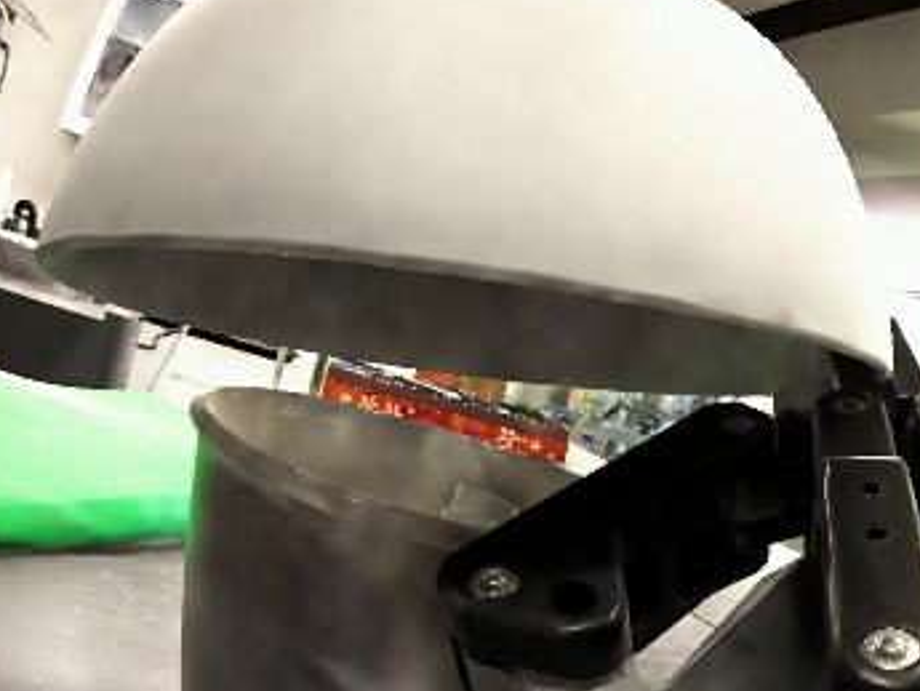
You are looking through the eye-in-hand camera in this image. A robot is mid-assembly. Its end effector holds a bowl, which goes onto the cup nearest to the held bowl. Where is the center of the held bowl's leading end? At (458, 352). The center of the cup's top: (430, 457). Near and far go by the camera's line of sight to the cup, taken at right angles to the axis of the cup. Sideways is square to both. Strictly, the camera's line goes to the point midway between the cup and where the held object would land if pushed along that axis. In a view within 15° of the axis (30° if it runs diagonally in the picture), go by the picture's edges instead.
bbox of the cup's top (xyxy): [194, 383, 666, 546]
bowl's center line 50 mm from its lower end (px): (494, 124)
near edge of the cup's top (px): (416, 516)
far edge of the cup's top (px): (438, 425)
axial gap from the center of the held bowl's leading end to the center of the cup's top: 20 mm
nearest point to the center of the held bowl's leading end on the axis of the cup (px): (458, 355)
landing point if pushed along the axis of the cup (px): (433, 444)
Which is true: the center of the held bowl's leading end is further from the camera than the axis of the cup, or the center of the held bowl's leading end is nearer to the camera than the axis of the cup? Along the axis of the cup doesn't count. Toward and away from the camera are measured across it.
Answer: further
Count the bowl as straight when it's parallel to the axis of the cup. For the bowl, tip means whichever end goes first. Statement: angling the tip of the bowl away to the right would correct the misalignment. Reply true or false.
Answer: false
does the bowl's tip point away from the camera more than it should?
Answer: no
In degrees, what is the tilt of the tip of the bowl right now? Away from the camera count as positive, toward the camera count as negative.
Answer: -7.4°
